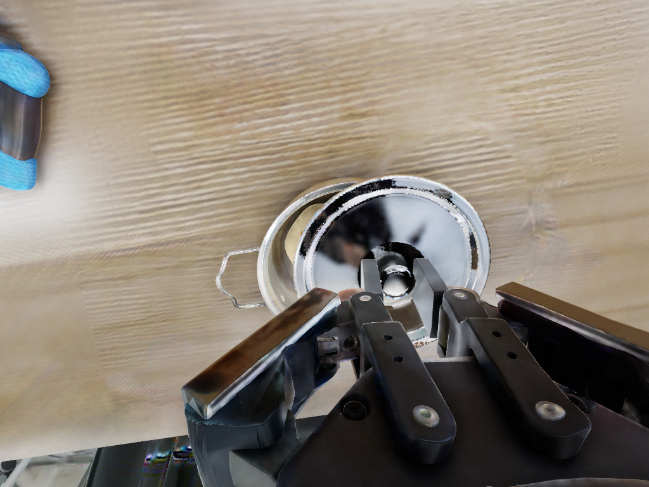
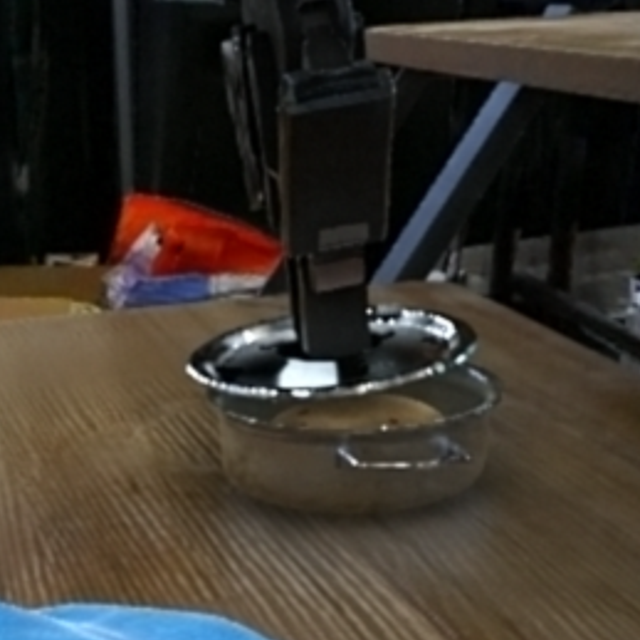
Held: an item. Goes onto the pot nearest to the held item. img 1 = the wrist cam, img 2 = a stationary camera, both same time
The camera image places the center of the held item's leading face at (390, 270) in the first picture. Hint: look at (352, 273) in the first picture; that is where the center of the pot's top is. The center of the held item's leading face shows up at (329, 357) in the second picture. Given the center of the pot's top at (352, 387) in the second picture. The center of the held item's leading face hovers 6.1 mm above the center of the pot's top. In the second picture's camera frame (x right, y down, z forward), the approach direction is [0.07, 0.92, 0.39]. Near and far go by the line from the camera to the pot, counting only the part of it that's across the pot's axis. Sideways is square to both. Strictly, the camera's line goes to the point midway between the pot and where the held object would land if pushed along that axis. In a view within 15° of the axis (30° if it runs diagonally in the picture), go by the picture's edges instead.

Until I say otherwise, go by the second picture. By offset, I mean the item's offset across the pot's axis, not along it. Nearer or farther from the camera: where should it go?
nearer
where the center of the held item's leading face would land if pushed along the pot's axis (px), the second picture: (329, 374)

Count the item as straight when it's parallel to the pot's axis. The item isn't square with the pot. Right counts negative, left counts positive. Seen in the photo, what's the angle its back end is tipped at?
4°

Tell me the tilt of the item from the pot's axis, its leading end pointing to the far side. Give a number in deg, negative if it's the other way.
3

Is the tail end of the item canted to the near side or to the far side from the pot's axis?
near side
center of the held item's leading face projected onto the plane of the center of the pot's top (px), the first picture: (387, 264)
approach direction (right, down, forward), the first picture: [-0.07, -0.45, 0.89]
